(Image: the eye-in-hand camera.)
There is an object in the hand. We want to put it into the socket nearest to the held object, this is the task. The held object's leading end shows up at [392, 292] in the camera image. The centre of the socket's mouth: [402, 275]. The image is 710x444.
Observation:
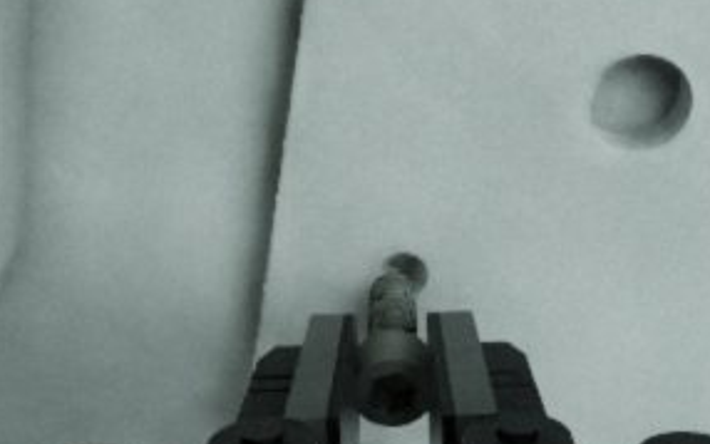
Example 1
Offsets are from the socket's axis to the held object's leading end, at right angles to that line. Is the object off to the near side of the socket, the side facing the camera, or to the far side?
far

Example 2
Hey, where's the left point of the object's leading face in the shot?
[369, 293]

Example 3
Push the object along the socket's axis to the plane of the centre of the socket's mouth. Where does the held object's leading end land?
[392, 284]

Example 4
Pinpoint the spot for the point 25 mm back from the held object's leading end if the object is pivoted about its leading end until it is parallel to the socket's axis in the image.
[392, 385]
